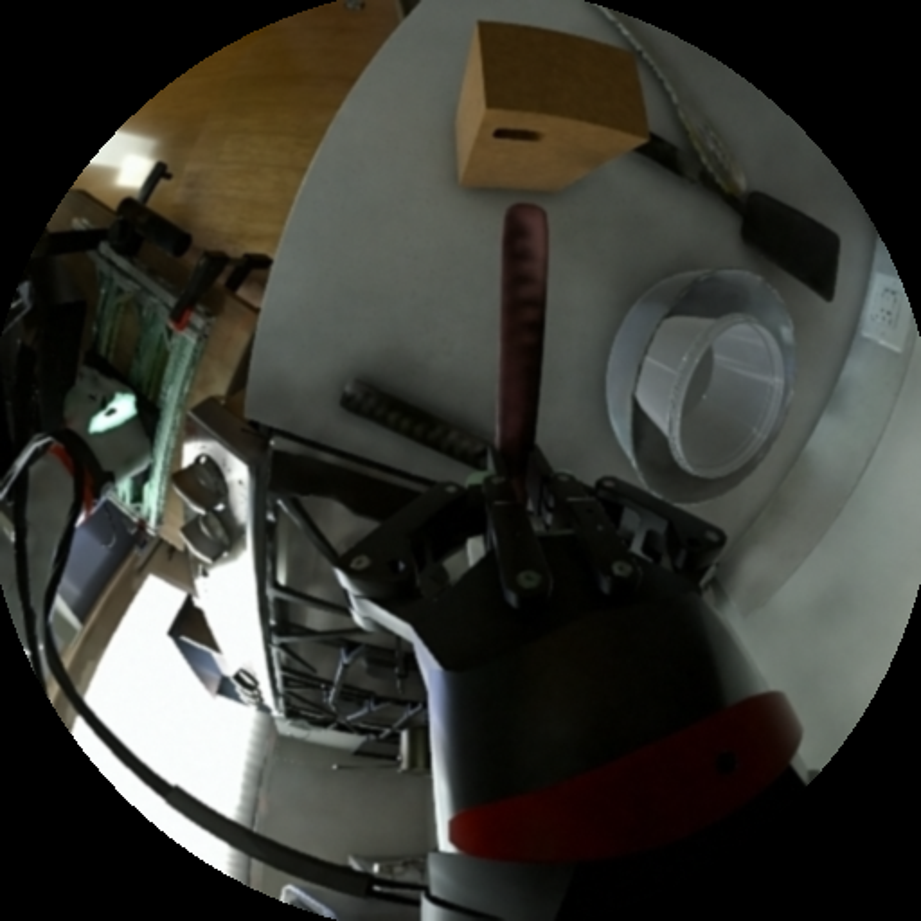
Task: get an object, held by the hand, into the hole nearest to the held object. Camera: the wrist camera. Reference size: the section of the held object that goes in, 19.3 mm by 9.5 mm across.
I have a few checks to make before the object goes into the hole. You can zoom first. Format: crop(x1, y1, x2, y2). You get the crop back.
crop(370, 40, 670, 340)
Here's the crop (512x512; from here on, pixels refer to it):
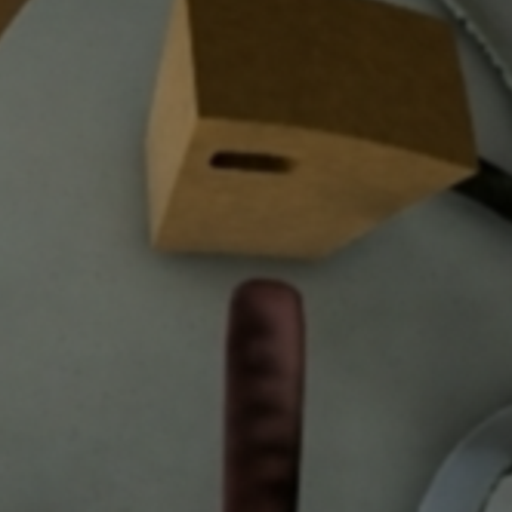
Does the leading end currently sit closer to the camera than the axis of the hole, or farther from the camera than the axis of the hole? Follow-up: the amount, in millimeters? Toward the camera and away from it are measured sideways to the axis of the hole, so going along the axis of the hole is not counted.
0.2 mm farther
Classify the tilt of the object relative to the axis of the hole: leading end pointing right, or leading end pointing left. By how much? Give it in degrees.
1° right
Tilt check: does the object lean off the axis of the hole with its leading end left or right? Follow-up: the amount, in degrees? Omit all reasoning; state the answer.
1° right
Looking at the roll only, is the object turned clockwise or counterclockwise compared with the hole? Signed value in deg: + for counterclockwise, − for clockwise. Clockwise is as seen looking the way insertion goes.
+2
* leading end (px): [264, 280]
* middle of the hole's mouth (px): [254, 162]
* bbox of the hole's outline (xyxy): [209, 151, 300, 173]
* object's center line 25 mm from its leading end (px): [264, 378]
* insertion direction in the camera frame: [-0.05, -0.86, -0.51]
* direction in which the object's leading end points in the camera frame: [-0.03, -0.82, -0.57]
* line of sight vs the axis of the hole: 64°
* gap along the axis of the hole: 33.2 mm
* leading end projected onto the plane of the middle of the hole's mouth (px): [256, 162]
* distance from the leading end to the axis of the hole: 0.5 mm
